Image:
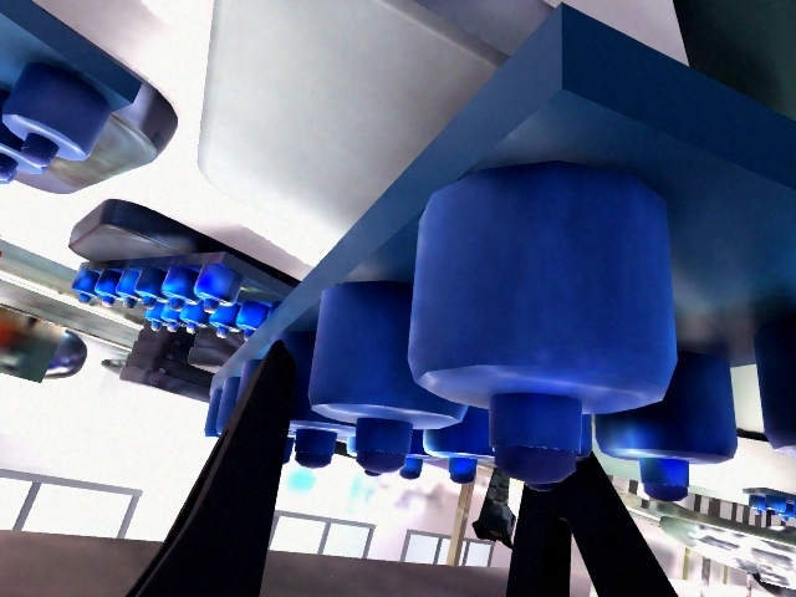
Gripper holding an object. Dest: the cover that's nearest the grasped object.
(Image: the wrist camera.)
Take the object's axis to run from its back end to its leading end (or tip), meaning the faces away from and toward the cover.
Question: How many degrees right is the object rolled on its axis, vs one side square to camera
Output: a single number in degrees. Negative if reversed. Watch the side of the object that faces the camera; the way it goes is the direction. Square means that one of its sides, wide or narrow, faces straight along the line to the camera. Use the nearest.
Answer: 25
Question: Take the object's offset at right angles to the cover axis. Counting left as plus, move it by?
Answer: 8.3 mm
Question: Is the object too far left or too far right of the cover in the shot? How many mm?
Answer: Right, 8.3 mm
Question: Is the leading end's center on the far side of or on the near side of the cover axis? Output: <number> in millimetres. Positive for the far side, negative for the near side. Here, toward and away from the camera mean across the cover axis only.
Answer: -19.9
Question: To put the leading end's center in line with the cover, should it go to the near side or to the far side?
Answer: Far side
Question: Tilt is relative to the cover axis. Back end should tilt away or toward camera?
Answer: away
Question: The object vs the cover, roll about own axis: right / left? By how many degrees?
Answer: Right, 1°
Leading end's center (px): [411, 348]
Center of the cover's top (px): [416, 197]
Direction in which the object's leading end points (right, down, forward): [0.09, -0.95, 0.31]
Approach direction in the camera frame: [0.26, -0.92, 0.28]
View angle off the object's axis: 77°
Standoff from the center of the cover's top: 44.3 mm
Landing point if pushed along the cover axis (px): [458, 168]
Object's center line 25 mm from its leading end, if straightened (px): [379, 468]
